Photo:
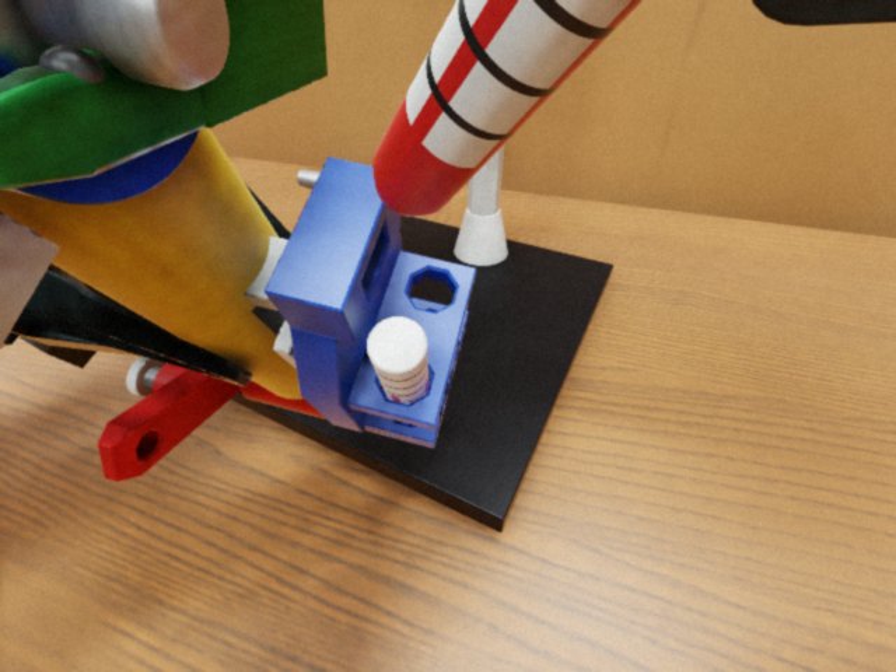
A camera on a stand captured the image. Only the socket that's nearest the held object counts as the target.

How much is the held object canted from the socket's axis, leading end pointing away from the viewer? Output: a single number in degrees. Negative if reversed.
10

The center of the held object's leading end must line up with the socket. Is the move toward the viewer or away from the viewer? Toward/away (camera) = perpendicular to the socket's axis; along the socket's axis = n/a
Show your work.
Leading end at (403, 189), socket at (431, 289)
Gap along the axis ≈ 41.8 mm
Pushed straight in, it lands at (417, 331)
Its miss has a component of 41.4 px toward the viewer
Scale that way ≈ 4.41 px/mm
Offset = 41.4 / 4.41 = 9.4 mm
=> Away

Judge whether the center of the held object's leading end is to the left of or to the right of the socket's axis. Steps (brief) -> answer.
Leading end at (403, 189), socket at (431, 289)
Gap along the axis ≈ 41.8 mm
Pushed straight in, it lands at (417, 331)
Its miss has a component of 16.5 px to the left
Scale that way ≈ 4.87 px/mm
Offset = 16.5 / 4.87 = 3.4 mm
=> Left

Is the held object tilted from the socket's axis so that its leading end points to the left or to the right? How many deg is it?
Left, 25°
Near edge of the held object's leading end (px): (402, 221)
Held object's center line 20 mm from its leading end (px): (506, 49)
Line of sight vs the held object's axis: 38°
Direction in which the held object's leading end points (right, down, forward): [-0.46, 0.21, 0.86]
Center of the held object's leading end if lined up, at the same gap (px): (429, 125)
